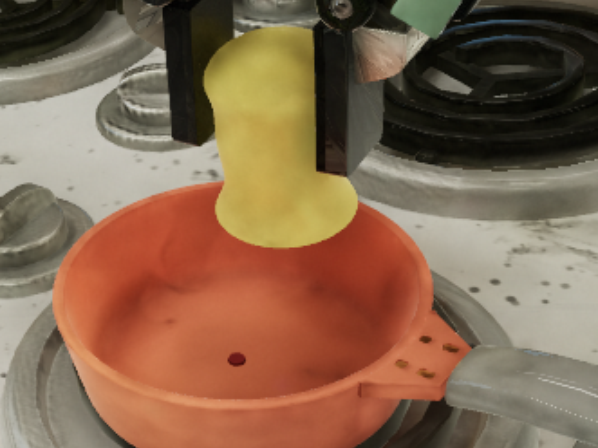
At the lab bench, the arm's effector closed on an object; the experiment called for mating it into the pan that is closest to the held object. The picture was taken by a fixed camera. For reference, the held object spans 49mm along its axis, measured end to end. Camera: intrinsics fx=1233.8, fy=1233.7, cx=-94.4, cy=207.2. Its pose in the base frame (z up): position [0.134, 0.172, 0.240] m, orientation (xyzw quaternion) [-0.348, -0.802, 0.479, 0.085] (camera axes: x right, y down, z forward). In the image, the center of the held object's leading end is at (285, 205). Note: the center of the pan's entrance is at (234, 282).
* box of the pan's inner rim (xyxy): [65, 188, 417, 398]
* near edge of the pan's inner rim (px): (237, 399)
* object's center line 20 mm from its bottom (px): (280, 141)
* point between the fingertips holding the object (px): (274, 143)
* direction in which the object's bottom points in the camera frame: [0.24, 0.78, 0.58]
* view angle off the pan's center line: 53°
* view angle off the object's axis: 51°
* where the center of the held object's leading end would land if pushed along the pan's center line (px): (286, 226)
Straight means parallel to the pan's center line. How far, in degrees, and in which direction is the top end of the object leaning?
2° to the left
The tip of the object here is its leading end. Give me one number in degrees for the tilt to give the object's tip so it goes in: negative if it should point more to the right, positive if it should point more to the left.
+2°
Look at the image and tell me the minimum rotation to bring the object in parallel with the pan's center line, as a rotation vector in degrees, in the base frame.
[1, -5, 0]
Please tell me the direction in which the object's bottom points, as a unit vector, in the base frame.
[-0.08, -0.02, -1.00]
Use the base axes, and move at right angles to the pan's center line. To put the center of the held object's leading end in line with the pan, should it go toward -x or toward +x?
+x
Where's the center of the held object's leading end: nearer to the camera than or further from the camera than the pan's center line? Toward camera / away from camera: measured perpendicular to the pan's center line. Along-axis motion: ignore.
further
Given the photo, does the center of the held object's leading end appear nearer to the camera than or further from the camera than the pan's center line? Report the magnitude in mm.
23 mm further
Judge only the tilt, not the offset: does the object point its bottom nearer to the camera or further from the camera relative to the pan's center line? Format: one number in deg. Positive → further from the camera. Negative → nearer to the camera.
5
